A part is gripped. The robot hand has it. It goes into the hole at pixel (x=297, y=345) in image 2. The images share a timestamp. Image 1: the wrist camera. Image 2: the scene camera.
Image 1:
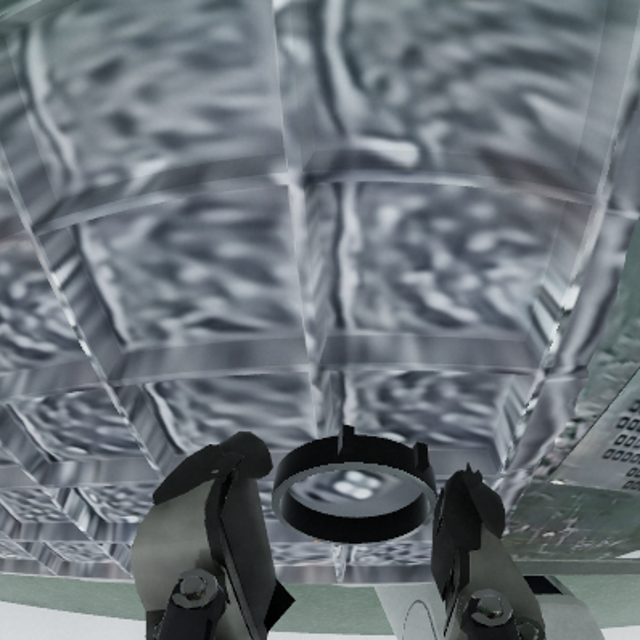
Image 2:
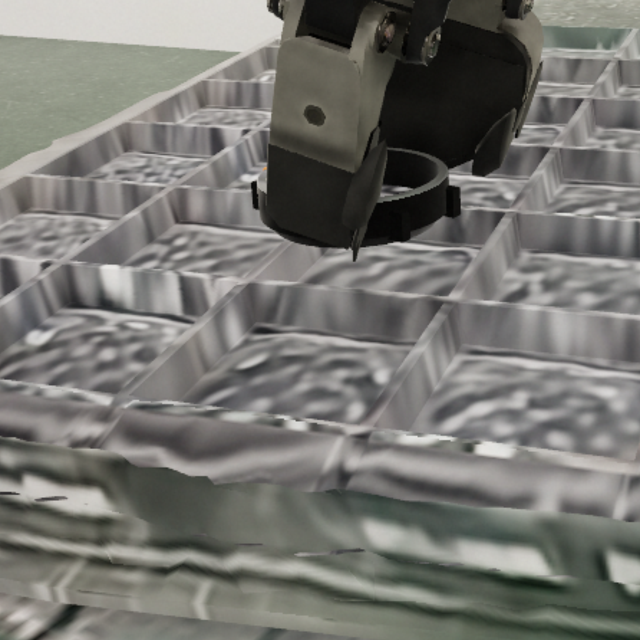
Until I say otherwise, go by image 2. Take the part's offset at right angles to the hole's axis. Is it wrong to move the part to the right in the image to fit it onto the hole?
Yes

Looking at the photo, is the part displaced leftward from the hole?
No

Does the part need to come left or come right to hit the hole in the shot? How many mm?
Left, 16.1 mm

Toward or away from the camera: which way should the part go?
Toward the camera

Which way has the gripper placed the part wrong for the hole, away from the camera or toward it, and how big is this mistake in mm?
Away from the camera, 18.3 mm.
